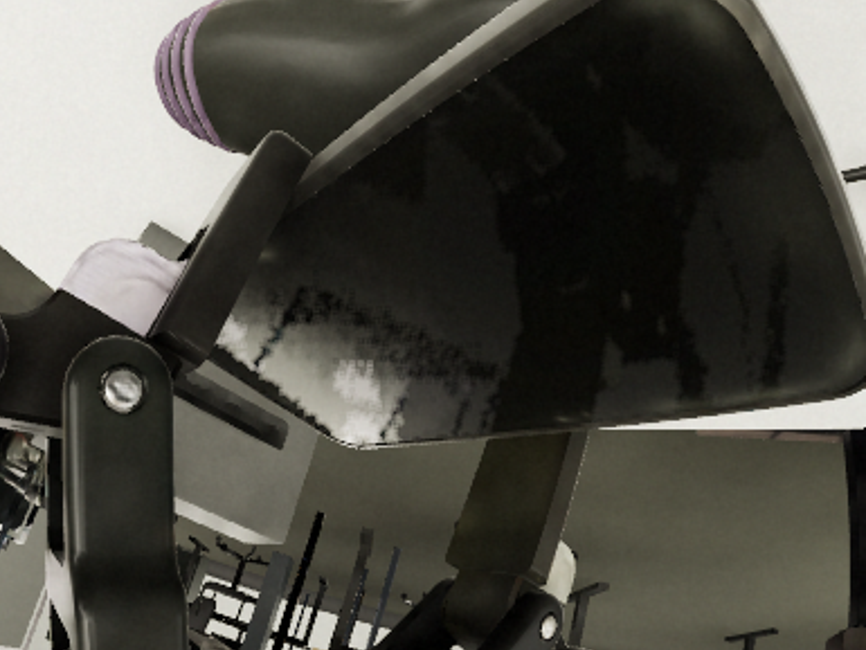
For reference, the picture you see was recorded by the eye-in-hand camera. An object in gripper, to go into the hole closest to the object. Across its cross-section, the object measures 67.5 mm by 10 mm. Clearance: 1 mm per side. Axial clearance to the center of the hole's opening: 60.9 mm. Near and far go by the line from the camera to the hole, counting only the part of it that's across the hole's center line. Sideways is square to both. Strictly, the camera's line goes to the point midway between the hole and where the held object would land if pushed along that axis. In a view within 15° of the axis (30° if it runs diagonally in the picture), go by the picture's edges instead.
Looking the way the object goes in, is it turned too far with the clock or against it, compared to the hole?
With it
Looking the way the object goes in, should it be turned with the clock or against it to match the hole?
Against it
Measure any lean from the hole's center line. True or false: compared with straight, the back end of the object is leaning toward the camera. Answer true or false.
true
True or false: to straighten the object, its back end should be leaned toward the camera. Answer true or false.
false
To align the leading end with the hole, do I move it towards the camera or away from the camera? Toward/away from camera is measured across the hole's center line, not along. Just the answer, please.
away
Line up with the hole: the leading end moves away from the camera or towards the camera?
away
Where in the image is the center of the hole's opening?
(210, 397)
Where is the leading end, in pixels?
(259, 375)
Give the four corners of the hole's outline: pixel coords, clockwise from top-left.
(135, 338), (291, 424), (281, 451), (121, 366)
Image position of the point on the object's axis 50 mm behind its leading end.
(372, 338)
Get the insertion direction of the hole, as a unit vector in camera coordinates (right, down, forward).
[-0.52, 0.21, 0.83]
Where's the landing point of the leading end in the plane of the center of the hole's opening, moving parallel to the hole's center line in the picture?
(177, 413)
